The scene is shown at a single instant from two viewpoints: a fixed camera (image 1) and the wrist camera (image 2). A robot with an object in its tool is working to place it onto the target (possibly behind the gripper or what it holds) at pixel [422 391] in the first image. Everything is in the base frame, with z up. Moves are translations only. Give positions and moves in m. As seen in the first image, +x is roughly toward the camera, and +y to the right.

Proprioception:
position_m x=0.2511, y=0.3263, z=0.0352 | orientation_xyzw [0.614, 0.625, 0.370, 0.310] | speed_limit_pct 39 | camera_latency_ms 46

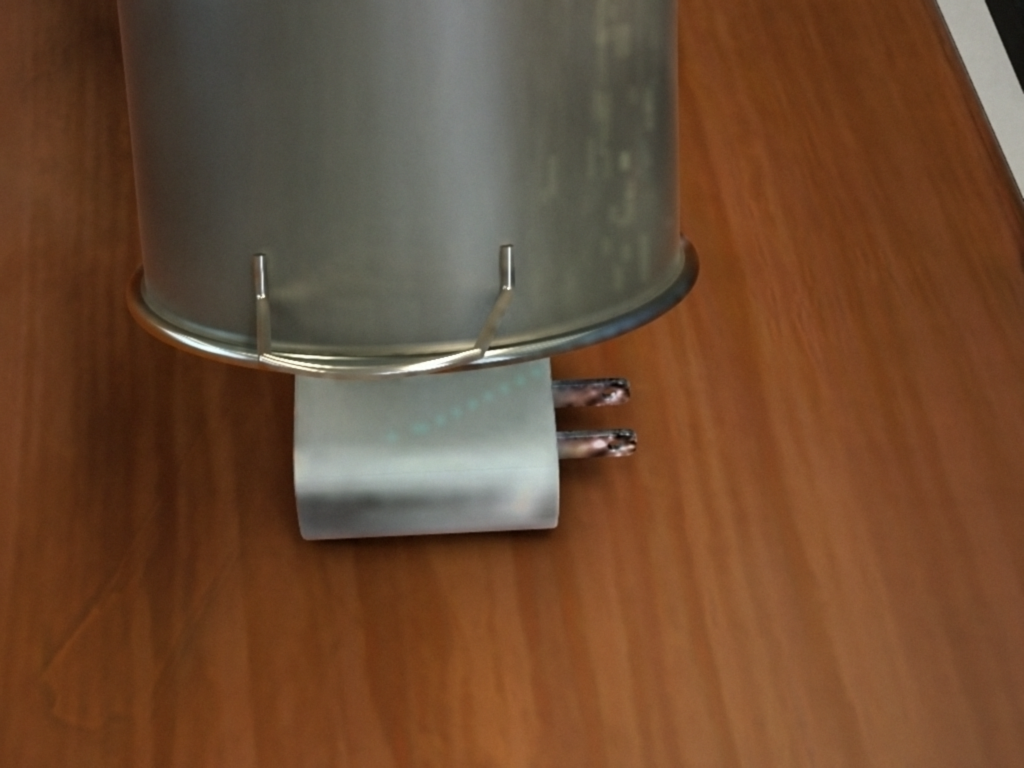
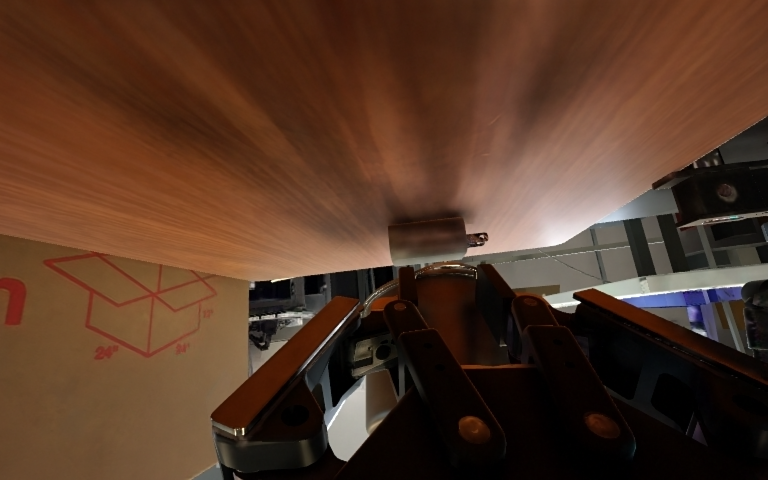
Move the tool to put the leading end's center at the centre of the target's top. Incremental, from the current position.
x=-0.0046, y=-0.0007, z=-0.0341
